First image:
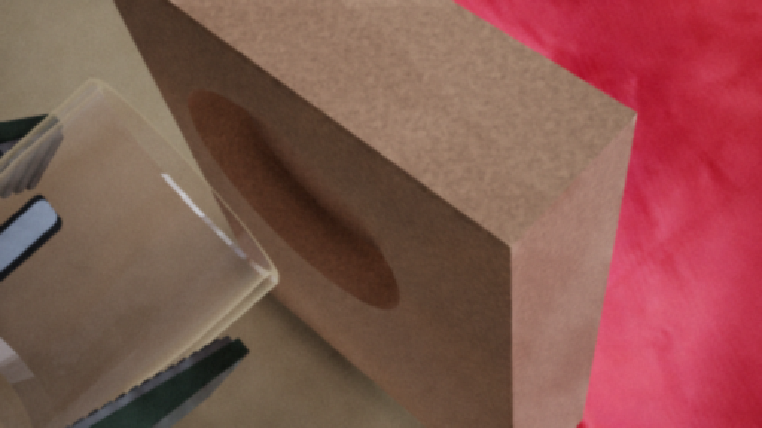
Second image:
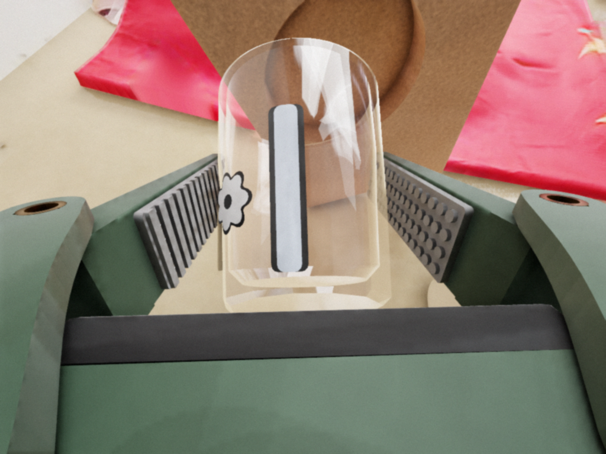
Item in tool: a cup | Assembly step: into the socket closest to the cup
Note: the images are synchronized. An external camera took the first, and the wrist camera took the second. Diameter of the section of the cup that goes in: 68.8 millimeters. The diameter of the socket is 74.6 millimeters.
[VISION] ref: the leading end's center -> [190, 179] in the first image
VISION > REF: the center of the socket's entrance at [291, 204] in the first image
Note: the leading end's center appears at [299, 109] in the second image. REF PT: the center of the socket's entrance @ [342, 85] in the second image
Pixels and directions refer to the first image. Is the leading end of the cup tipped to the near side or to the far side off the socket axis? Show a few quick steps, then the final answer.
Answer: If it were straight, the cup would be seen about 79° from end-on
It's seen about 95° from end-on
Its tail end leans 95 - 79 = 16° to the far side, so its leading end points to the near side
Answer: near side

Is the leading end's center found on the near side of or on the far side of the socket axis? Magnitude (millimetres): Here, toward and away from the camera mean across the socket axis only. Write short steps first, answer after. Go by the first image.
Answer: The first image: leading end at [190, 179], socket at [291, 204]
The second image: leading end at [299, 109], socket at [342, 85]
Let g be the gap along the axis, d the offset away from the first image's camera, and s the offset downward in the first image
s ≈ -21.8 mm
In the first image it looks 14.1 mm out along the axis: 0.97 g + 0.24 d + 0.01 s = 14.1
In the second image it looks -20.8 mm across the axis (right is positive): -0.63 d + 0.77 s = -20.8
Solving: g = 13.2 mm, d = 6.4 mm
Answer: 6.4 mm to the far side

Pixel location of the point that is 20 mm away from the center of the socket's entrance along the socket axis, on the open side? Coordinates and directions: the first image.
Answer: [233, 258]

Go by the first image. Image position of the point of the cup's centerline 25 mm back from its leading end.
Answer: [115, 244]

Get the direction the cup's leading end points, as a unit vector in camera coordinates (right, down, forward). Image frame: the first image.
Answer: [0.75, -0.67, 0.03]

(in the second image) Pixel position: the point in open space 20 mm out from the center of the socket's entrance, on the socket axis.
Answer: [350, 115]

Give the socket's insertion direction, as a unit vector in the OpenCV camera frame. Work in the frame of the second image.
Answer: [-0.13, -0.91, 0.39]

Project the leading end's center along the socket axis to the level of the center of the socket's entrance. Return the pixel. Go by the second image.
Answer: [295, 89]

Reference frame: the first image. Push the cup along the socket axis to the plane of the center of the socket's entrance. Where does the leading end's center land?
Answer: [228, 145]
